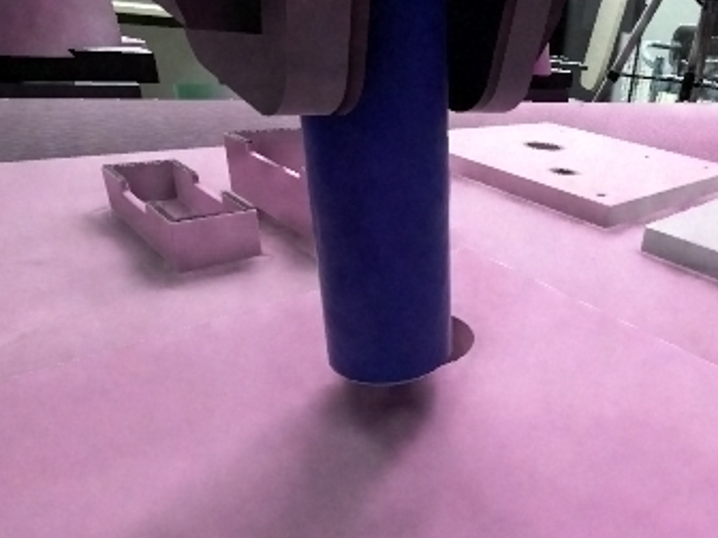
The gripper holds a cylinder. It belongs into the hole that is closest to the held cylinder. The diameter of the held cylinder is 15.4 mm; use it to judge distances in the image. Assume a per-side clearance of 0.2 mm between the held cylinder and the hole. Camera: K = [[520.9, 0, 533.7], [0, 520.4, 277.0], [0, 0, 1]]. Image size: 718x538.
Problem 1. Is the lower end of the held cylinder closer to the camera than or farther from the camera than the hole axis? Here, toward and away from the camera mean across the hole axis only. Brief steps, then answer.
Bottom at (391, 355), hole at (420, 336)
Gap along the axis ≈ 4.1 mm
Pushed straight in, it lands at (392, 381)
Its miss has a component of 43.6 px closer to the camera
Scale that way ≈ 3.96 px/mm
Offset = 43.6 / 3.96 = 11.0 mm
Answer: closer

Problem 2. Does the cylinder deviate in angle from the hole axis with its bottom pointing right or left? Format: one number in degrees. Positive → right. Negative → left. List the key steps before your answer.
Bottom at (391, 355)
30 mm back along its center line: (376, 115)
If it were straight, that would be at (388, 119)
The difference has a component of 13.1 px left
At about 9.71 px/mm, that's 13.1 / 9.71 = 1.3 mm
Its tail end leans asin(1.3 / 30) = 2° that way, so its bottom points right
Answer: 2

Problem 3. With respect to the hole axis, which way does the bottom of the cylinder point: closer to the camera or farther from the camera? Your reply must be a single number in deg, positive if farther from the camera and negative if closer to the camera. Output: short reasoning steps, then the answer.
If it were straight, the cylinder would be seen about 56° from end-on
It's seen about 60° from end-on
Its tail end leans 60 - 56 = 4° farther from the camera, so its bottom points closer to the camera
Answer: -4
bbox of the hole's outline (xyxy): [366, 310, 472, 366]
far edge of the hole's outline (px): (419, 310)
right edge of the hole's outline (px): (473, 334)
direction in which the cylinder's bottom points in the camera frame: [-0.05, 0.93, 0.37]
